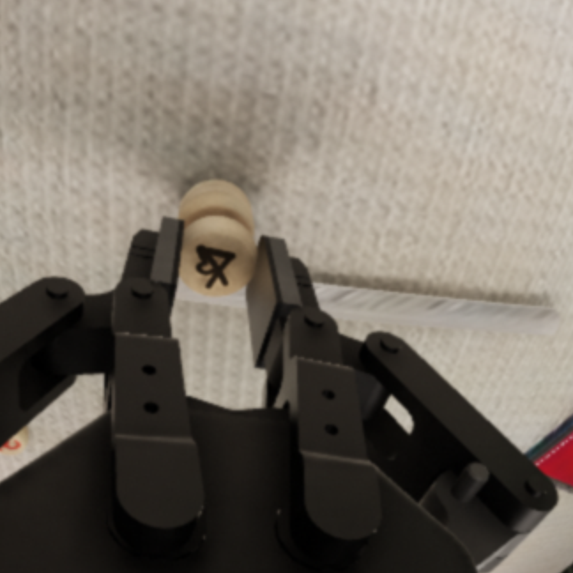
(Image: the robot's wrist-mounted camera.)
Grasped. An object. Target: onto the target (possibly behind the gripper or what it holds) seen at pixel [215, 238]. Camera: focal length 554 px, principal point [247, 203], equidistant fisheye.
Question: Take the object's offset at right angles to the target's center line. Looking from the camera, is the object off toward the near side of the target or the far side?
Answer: Far side
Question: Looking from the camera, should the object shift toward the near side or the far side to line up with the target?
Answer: Near side
